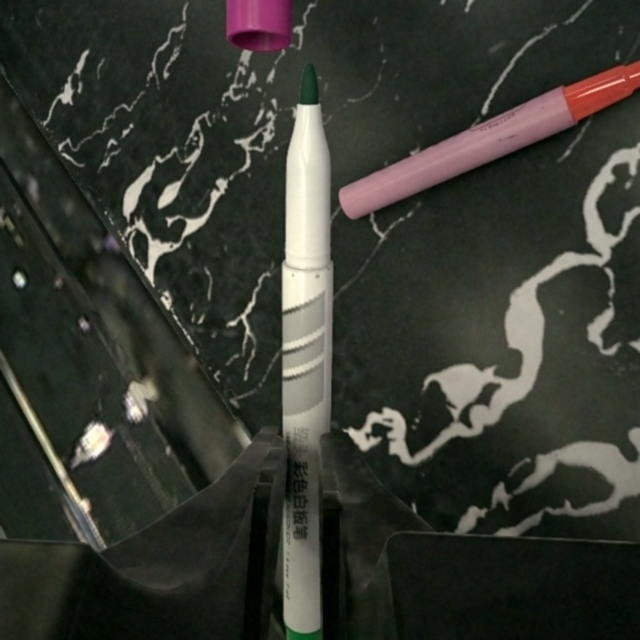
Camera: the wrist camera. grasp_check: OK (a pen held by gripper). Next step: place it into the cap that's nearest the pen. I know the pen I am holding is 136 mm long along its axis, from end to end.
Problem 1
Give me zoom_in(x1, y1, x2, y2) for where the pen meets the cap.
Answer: zoom_in(150, 0, 420, 270)
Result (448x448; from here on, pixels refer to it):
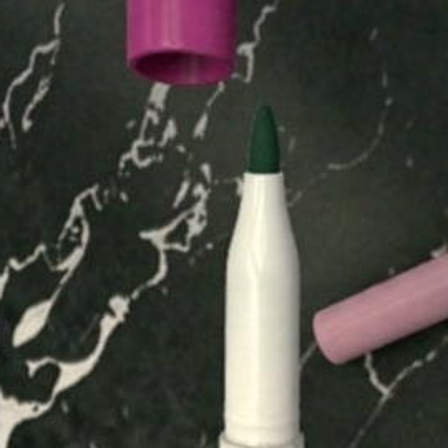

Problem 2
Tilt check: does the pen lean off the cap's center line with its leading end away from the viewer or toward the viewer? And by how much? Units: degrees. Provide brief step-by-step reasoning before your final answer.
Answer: If it were straight, the pen would be seen about 73° from end-on
It's seen about 92° from end-on
Its tail end leans 92 - 73 = 19° away from the viewer, so its leading end points toward the viewer
So: 19° toward

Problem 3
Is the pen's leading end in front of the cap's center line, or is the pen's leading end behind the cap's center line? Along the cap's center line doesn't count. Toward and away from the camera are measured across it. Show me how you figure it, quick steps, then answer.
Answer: Leading end at [264, 104], cap at [181, 68]
Gap along the axis ≈ 2.1 mm
Pushed straight in, it lands at [264, 83]
Its miss has a component of 11.2 px away from the viewer
Scale that way ≈ 3.29 px/mm
Offset = 11.2 / 3.29 = 3.4 mm
So: behind

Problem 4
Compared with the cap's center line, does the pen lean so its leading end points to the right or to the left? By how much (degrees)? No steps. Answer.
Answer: 1° left
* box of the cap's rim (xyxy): [134, 52, 227, 83]
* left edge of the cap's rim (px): [134, 66]
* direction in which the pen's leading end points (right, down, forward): [0.01, -0.92, -0.39]
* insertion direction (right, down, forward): [0.02, -1.00, -0.07]
